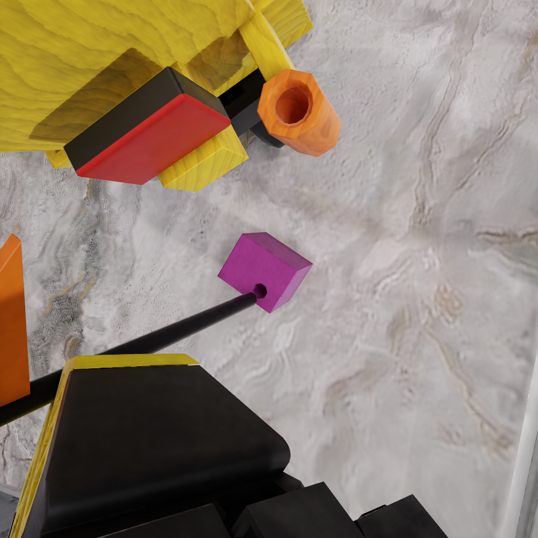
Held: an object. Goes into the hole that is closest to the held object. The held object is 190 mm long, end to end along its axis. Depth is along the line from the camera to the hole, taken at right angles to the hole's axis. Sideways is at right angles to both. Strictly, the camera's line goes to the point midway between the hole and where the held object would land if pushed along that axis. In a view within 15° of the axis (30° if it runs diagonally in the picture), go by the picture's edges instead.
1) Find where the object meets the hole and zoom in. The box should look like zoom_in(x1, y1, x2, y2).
zoom_in(180, 250, 280, 350)
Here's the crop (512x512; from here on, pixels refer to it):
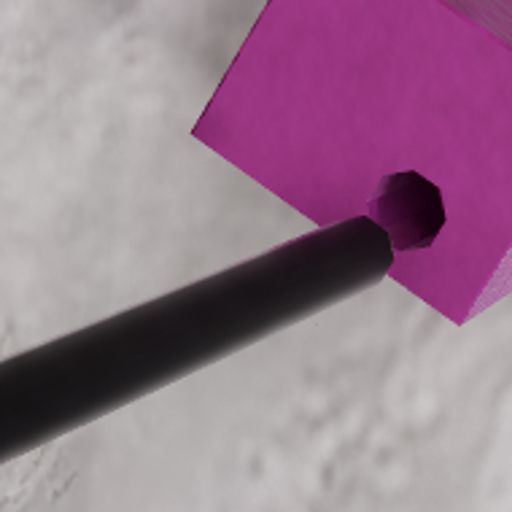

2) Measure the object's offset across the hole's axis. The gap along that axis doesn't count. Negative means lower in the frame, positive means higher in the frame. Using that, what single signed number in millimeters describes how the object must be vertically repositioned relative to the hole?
+2 mm

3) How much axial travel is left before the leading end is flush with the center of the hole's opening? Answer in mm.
11 mm

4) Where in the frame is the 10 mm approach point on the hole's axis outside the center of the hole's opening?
(379, 223)

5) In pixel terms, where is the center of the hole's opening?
(406, 210)

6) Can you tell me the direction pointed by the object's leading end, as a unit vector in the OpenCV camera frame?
[0.41, -0.14, 0.90]

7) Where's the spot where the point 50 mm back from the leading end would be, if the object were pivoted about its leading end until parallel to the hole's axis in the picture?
(190, 334)

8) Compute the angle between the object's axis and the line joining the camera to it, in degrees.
29°

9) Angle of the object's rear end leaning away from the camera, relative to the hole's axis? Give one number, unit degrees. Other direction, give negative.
8

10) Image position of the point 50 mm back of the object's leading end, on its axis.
(132, 352)

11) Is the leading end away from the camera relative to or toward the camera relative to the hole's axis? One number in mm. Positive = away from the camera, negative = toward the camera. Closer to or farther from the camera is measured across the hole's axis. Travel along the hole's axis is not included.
2

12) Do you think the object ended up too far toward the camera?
No

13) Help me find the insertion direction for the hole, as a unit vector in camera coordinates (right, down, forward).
[0.30, -0.10, 0.95]

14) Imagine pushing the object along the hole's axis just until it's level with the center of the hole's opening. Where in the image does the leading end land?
(398, 232)

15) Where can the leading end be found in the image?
(367, 248)
